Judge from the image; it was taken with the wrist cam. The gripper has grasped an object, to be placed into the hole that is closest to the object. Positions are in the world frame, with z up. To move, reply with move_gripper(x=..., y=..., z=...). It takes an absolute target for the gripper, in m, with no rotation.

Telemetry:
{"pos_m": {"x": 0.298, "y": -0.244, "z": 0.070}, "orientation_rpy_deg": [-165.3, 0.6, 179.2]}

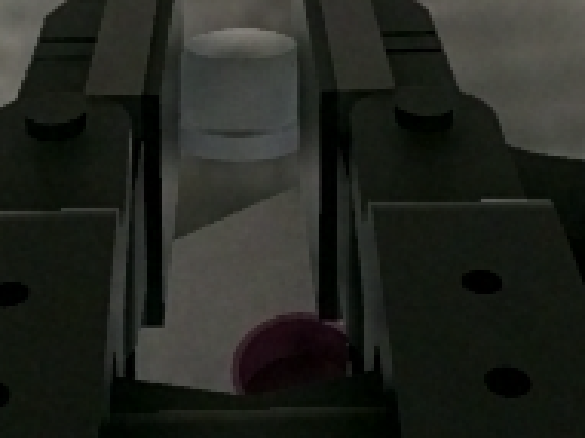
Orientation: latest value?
[-165.3, 0.6, 179.2]
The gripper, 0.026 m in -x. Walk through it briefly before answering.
Now at {"x": 0.298, "y": -0.244, "z": 0.070}
Move by {"x": -0.026, "y": 0.000, "z": 0.000}
x: 0.298 - 0.026 = 0.272
y: -0.244 + 0.000 = -0.244
z: 0.070 + 0.000 = 0.070
Answer: move_gripper(x=0.272, y=-0.244, z=0.070)
